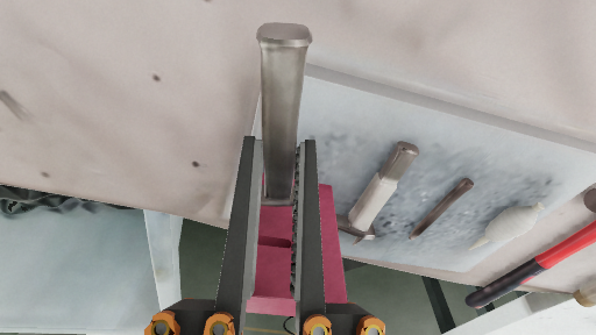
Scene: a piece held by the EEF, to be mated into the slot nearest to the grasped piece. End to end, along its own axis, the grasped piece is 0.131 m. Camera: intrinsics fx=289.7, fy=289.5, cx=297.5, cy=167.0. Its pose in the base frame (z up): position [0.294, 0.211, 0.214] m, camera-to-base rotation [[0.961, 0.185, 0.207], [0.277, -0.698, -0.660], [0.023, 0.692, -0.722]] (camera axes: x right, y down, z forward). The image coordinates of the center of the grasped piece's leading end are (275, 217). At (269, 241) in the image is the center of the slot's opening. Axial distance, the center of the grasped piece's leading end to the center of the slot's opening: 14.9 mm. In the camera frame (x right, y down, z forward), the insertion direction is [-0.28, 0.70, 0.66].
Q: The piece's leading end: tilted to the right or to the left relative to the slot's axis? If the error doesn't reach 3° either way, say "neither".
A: right
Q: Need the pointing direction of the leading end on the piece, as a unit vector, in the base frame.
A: [0.20, -0.96, -0.19]
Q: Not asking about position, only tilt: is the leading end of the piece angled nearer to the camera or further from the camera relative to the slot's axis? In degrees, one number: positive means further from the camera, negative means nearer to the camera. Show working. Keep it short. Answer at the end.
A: Leading end at (275, 217)
50 mm back along its center line: (276, 176)
If it were straight, that would be at (295, 165)
The difference has a component of 14.6 px nearer to the camera
At about 1.25 px/mm, that's 14.6 / 1.25 = 11.7 mm
Its rear end leans asin(11.7 / 50) = 14° that way, so its leading end points further from the camera
=> 14
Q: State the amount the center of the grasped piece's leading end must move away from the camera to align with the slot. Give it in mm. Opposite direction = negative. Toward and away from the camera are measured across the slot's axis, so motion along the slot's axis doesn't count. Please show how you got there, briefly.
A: Leading end at (275, 217), slot at (269, 241)
Gap along the axis ≈ 14.9 mm
Pushed straight in, it lands at (270, 230)
Its miss has a component of 10.8 px further from the camera
Scale that way ≈ 1.23 px/mm
Offset = 10.8 / 1.23 = 8.8 mm
=> -8.8
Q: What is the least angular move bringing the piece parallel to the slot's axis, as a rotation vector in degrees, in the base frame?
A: [-11, 0, -12]
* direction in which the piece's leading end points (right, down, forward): [-0.07, 0.58, 0.81]
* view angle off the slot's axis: 33°
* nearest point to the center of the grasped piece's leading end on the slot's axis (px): (274, 229)
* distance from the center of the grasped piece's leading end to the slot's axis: 9.1 mm
